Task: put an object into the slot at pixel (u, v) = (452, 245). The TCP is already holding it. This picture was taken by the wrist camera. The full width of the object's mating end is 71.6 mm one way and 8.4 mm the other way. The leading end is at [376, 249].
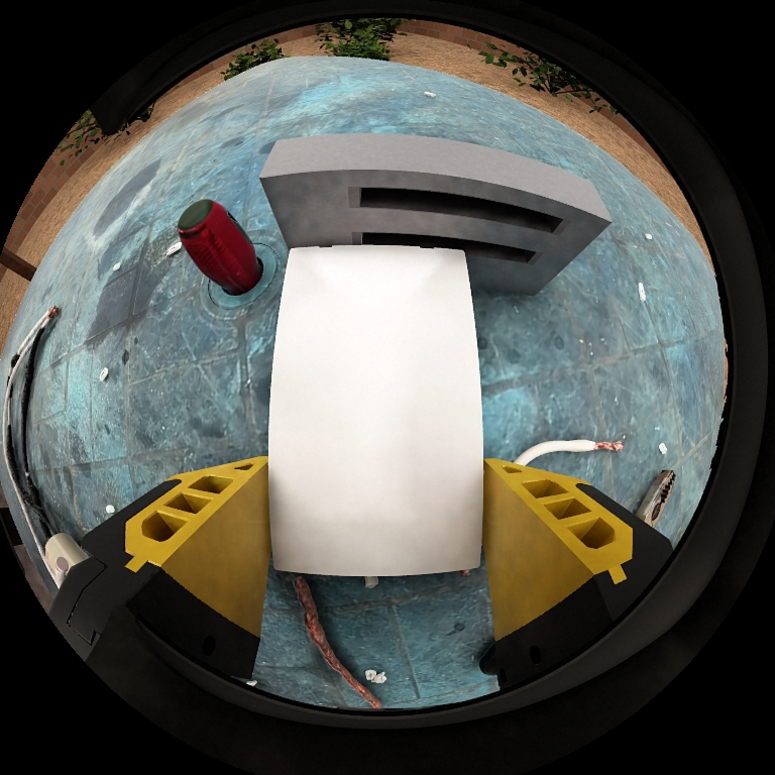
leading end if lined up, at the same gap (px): [452, 245]

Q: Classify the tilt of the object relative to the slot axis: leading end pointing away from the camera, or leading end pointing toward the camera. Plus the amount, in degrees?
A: 1° away

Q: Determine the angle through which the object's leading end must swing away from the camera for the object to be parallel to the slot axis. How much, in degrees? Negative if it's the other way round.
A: -1

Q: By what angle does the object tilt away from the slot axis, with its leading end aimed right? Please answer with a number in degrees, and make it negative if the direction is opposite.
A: -1
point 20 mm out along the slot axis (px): [457, 287]
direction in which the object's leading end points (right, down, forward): [-0.01, -0.98, 0.20]

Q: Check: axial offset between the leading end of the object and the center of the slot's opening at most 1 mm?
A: yes
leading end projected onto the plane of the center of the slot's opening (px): [376, 249]

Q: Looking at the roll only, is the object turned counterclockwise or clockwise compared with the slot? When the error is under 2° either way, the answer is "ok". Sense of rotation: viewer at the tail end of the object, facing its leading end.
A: ok
